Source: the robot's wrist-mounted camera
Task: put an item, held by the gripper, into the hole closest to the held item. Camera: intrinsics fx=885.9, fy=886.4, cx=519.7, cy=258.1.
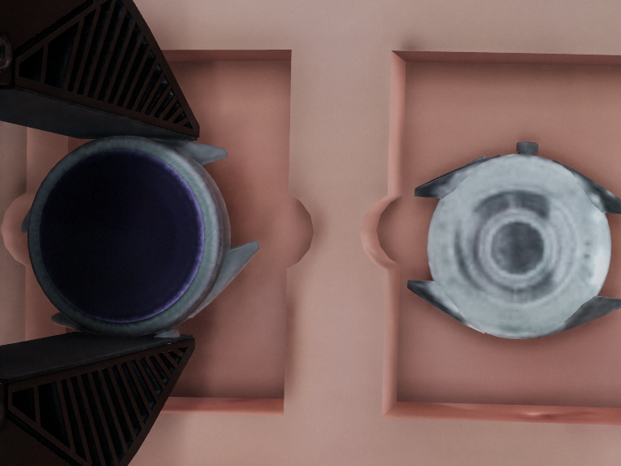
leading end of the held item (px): [144, 236]
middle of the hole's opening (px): [156, 234]
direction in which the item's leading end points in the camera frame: [0.08, -0.01, 1.00]
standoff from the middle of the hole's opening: 3.5 mm
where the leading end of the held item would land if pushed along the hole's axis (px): [152, 236]
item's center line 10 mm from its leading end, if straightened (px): [121, 239]

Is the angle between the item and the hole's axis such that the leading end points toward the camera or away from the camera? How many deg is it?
toward, 1 degree

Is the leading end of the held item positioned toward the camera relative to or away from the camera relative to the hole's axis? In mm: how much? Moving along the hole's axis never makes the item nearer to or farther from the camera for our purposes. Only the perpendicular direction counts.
away, 1.0 mm

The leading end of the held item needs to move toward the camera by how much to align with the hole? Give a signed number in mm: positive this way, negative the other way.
+1.0

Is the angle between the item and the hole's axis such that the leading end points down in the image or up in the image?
down

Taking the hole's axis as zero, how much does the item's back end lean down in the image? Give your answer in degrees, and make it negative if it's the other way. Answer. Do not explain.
-4

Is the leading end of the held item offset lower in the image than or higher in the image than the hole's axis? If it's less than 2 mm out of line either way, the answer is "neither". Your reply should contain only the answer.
neither
